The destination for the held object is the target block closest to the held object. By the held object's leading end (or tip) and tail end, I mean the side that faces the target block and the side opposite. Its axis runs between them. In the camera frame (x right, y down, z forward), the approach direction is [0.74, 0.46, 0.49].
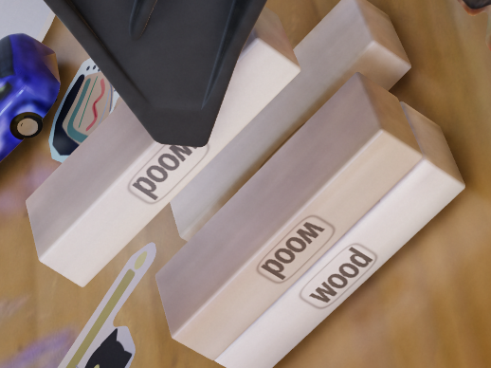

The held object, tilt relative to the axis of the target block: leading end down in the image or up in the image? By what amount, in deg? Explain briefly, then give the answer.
Leading end at [181, 152]
10 mm back along its center line: [150, 131]
If it were straight, that would be at [149, 133]
The difference has a component of 1.8 px up in the image
At about 4.3 px/mm, that's 1.8 / 4.3 = 0.4 mm
Its tail end leans asin(0.4 / 10) = 2° that way, so its leading end points down in the image
So: Down, 2 degrees
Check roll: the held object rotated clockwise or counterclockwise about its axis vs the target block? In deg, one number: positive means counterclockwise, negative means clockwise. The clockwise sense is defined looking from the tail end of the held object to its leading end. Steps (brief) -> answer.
Across its leading end, its midline runs from [75, 258] to [291, 42]
Matched to the target block, that would run from [74, 255] to [292, 45]
So it's rolled about 2° counterclockwise
So: 2
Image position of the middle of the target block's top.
[262, 204]
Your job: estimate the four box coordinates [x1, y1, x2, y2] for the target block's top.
[151, 67, 384, 340]
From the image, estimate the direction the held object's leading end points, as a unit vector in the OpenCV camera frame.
[0.72, 0.49, 0.49]
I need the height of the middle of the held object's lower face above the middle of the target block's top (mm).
27.0 mm
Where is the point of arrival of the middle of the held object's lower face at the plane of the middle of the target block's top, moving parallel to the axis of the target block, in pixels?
[263, 203]
